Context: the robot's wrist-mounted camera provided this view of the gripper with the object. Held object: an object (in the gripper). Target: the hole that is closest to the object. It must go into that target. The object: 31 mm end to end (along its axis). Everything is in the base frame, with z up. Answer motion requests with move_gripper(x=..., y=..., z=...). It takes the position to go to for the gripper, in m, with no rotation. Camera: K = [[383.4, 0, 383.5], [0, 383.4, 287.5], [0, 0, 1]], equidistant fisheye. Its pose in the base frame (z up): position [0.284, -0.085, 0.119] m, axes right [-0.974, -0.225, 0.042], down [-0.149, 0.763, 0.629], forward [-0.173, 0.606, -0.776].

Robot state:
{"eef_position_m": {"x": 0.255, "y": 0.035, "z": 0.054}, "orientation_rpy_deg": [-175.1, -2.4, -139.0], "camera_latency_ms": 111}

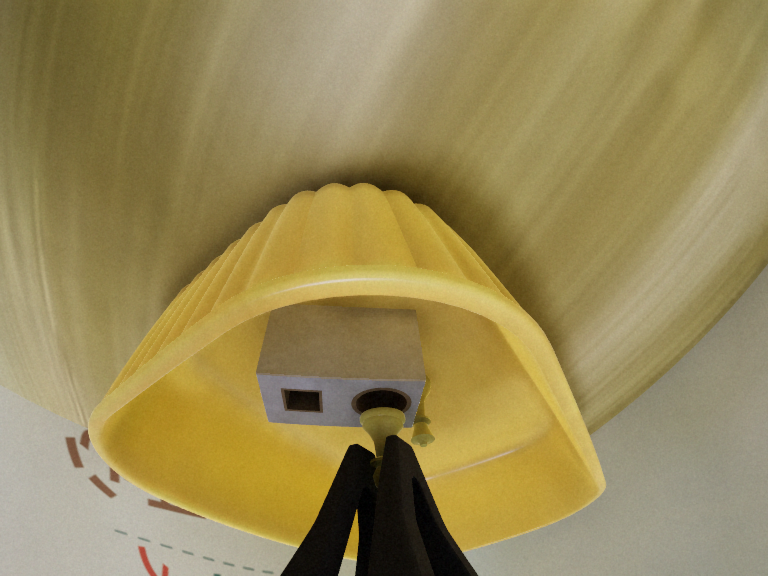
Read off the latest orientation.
[-175.1, -2.4, -139.0]
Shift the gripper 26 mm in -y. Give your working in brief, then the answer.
Now at {"x": 0.255, "y": 0.035, "z": 0.054}
Move by {"x": 0.000, "y": -0.026, "z": 0.000}
x: 0.255 + 0.000 = 0.255
y: 0.035 - 0.026 = 0.009
z: 0.054 + 0.000 = 0.054
So: move_gripper(x=0.255, y=0.009, z=0.054)
